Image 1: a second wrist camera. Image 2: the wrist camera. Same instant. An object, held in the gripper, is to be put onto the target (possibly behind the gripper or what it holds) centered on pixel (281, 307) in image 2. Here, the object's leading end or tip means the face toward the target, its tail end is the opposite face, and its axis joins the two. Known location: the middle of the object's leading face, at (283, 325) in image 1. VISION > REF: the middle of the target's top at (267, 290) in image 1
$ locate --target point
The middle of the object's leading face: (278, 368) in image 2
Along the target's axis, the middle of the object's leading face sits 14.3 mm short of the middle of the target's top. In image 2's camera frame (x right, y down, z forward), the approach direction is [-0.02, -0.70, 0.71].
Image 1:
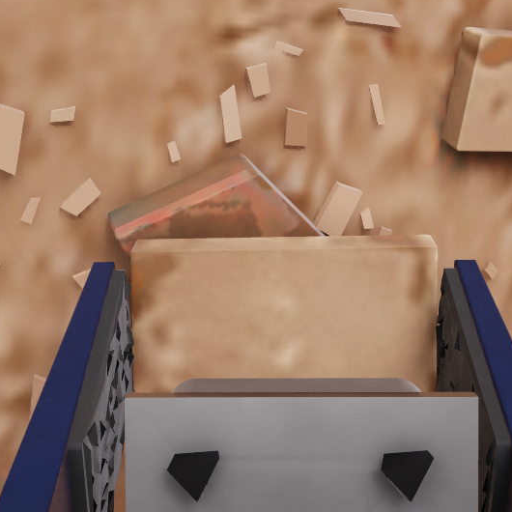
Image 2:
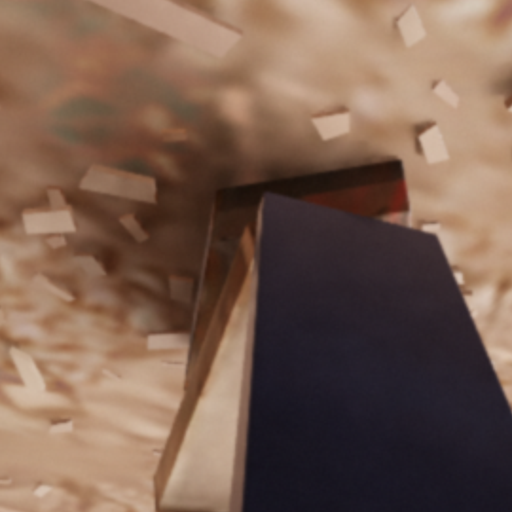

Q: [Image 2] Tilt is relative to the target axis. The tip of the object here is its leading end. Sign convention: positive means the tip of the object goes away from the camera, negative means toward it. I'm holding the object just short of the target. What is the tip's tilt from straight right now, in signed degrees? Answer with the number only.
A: 13
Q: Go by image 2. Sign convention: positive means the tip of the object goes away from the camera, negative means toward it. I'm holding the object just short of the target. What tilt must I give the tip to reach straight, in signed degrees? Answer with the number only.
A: -13
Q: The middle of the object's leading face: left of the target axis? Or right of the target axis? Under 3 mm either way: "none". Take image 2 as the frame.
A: none
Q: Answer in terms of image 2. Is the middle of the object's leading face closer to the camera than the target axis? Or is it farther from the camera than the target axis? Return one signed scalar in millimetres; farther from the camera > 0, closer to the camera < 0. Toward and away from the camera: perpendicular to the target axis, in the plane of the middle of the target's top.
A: -1
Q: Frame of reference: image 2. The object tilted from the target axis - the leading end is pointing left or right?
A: left
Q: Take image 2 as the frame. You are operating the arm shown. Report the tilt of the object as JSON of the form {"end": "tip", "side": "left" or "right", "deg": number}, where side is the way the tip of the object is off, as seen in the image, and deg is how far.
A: {"end": "tip", "side": "left", "deg": 11}
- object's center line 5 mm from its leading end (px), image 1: (283, 334)
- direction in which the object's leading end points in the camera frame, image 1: [0.01, -0.25, 0.97]
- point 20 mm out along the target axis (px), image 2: (280, 398)
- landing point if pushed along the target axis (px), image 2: (279, 304)
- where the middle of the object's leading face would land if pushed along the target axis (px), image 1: (263, 293)
